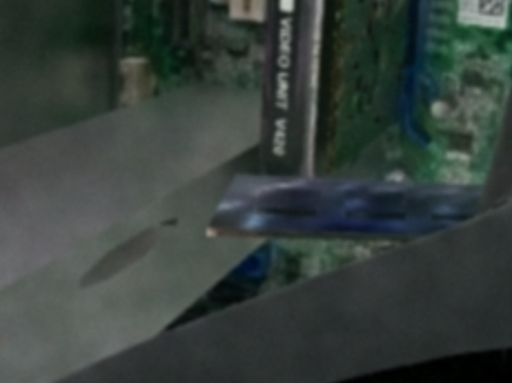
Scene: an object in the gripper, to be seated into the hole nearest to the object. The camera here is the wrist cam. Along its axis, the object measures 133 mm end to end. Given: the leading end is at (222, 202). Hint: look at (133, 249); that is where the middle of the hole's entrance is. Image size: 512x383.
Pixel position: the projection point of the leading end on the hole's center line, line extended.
(212, 260)
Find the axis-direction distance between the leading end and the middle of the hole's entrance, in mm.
13.1 mm
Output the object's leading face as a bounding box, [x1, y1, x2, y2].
[207, 174, 235, 236]
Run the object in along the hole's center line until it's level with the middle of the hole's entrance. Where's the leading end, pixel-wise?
(144, 191)
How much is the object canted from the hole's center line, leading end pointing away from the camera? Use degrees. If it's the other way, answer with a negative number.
-13
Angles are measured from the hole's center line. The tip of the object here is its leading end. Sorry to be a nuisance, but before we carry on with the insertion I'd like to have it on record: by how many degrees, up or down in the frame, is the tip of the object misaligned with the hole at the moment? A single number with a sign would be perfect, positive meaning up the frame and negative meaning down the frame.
-6°
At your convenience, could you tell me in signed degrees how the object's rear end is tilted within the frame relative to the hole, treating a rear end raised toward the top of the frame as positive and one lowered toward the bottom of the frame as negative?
+6°
